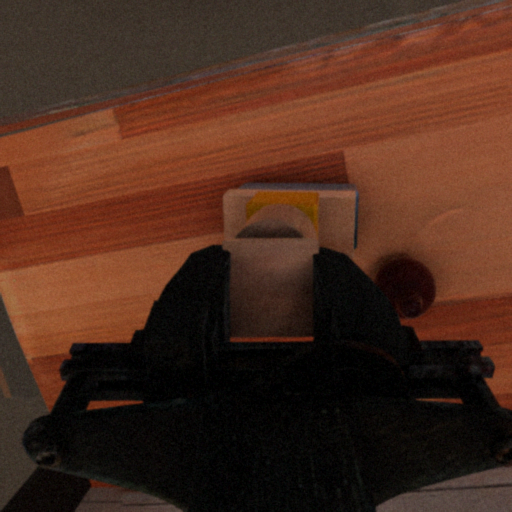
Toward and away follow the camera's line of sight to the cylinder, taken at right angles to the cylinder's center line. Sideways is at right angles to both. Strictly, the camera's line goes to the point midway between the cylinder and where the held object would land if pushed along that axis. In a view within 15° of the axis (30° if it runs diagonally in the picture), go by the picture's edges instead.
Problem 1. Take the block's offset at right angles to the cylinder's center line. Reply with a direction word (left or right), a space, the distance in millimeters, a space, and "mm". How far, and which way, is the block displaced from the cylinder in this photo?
right 3 mm

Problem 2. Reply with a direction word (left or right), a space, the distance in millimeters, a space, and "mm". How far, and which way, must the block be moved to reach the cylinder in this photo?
left 3 mm

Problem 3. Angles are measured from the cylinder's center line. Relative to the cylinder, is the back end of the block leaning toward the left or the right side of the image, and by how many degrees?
Toward the right side, 4 degrees

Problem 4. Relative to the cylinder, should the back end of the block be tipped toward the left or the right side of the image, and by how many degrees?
Toward the left side, 4 degrees

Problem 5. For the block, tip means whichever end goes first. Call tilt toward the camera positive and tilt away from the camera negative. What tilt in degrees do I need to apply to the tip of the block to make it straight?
+14°

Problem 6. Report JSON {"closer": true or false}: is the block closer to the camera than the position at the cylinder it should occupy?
{"closer": false}
